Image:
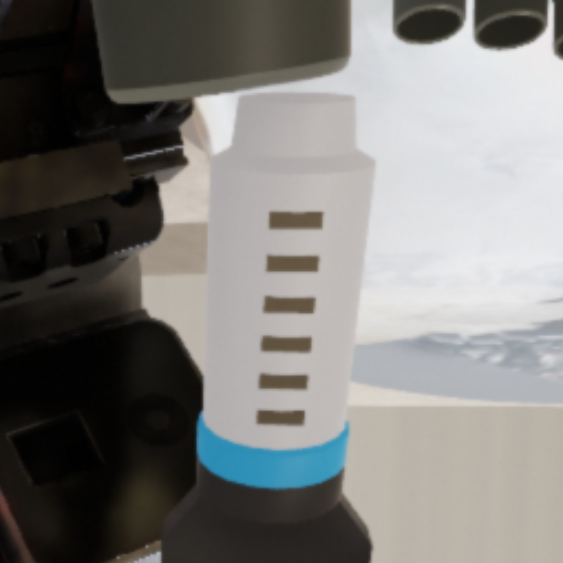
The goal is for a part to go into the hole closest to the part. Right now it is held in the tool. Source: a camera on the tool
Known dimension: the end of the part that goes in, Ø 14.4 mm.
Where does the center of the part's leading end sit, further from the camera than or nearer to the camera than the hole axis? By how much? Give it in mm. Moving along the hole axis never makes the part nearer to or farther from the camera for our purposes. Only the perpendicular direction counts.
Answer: Unclear from this view: somewhere between 4.0 mm nearer and 7.0 mm further. I'd look again from closer, or from another side.
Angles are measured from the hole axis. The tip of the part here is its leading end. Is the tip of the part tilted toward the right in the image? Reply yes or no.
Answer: yes
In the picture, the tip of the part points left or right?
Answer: right
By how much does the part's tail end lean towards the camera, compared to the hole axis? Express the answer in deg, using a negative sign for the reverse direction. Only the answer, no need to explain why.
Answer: -1
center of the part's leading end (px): [296, 97]
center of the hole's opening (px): [226, 83]
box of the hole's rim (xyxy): [121, 66, 335, 101]
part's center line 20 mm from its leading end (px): [280, 324]
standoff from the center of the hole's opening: 1.8 mm
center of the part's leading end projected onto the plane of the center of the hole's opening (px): [295, 74]
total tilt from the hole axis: 8°
